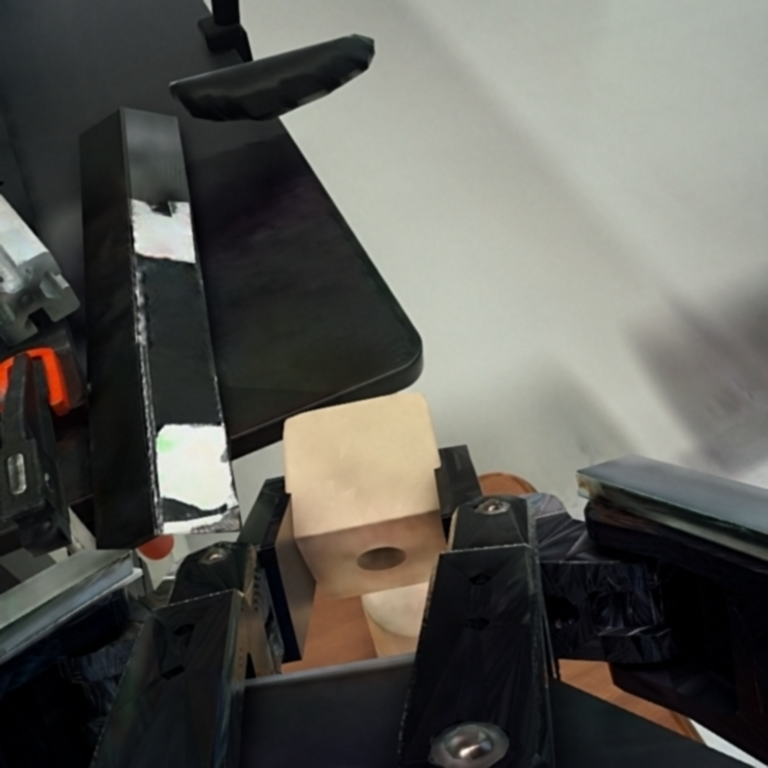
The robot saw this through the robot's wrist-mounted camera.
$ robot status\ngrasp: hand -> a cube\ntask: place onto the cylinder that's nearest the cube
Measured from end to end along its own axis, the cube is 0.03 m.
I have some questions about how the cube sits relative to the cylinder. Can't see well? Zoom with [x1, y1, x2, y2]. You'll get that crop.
[180, 420, 510, 750]
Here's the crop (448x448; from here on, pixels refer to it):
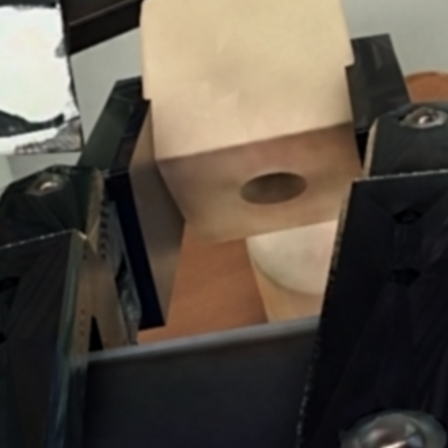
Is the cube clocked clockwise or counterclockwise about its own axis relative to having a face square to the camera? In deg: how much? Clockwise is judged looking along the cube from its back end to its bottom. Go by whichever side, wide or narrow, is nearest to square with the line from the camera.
Clockwise, 10 degrees
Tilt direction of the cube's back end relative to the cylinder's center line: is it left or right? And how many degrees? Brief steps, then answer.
Bottom at (277, 150)
20 mm back along its center line: (256, 88)
If it were straight, that would be at (266, 88)
The difference has a component of 9.6 px left
At about 6.82 px/mm, that's 9.6 / 6.82 = 1.4 mm
Its back end leans asin(1.4 / 20) = 4° that way, so its bottom points right
So: Left, 4 degrees
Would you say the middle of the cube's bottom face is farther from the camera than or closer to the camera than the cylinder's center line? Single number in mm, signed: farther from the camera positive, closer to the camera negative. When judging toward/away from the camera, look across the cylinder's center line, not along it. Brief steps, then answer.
Bottom at (277, 150), cylinder at (316, 219)
Gap along the axis ≈ 41.0 mm
Pushed straight on, it lands at (296, 245)
Its miss has a component of 22.3 px closer to the camera
Scale that way ≈ 4.94 px/mm
Offset = 22.3 / 4.94 = 4.5 mm
So: -4.5
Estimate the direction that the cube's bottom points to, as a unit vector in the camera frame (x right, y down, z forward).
[0.16, 0.60, 0.78]
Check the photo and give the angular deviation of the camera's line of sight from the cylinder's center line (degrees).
23 degrees
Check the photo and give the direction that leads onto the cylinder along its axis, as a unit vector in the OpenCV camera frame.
[0.09, 0.60, 0.80]
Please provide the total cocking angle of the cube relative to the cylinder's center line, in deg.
4 degrees
